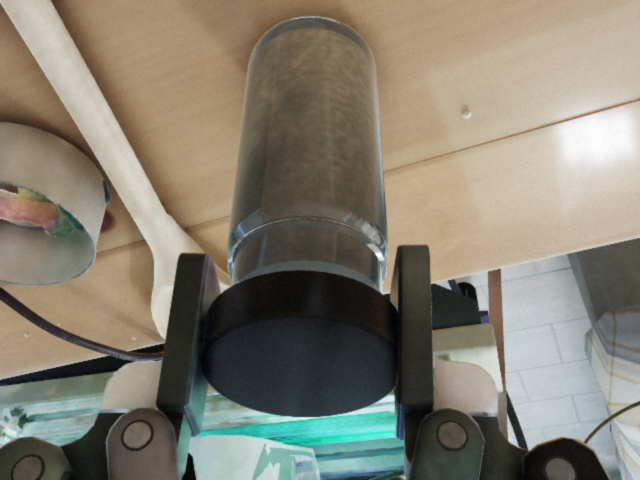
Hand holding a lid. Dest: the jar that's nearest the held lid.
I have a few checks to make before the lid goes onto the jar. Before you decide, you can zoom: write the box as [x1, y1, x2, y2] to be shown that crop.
[120, 160, 420, 460]
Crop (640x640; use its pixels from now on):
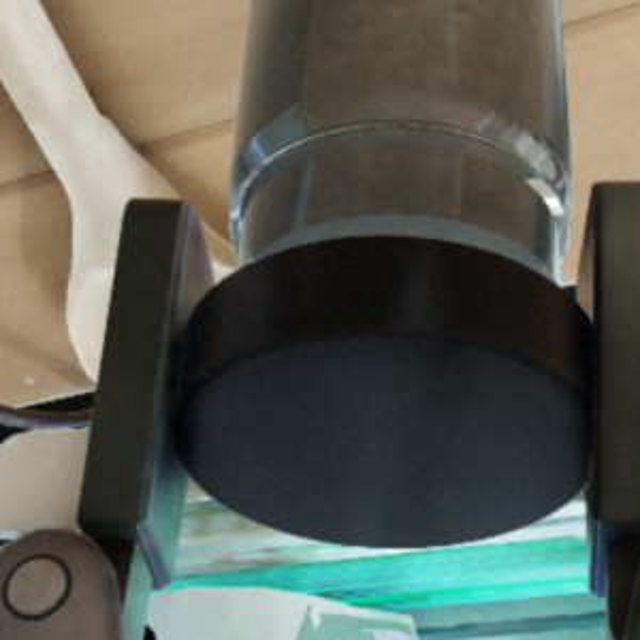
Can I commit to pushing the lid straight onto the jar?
No. Tilt the lid's back end 3° away from the camera, pivoting on its leading end. Shift the lid 2.4 mm away from the camera. Then push it straight on.
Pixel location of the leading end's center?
(391, 361)
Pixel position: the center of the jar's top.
(397, 309)
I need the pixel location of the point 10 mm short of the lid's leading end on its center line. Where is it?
(388, 446)
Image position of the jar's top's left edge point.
(233, 305)
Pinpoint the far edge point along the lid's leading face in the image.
(389, 464)
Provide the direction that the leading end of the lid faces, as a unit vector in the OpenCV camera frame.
[0.01, -0.76, 0.65]
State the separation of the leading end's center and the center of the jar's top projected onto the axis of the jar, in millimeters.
7.8 mm
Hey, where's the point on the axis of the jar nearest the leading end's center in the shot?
(396, 372)
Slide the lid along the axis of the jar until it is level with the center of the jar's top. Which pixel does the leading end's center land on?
(393, 297)
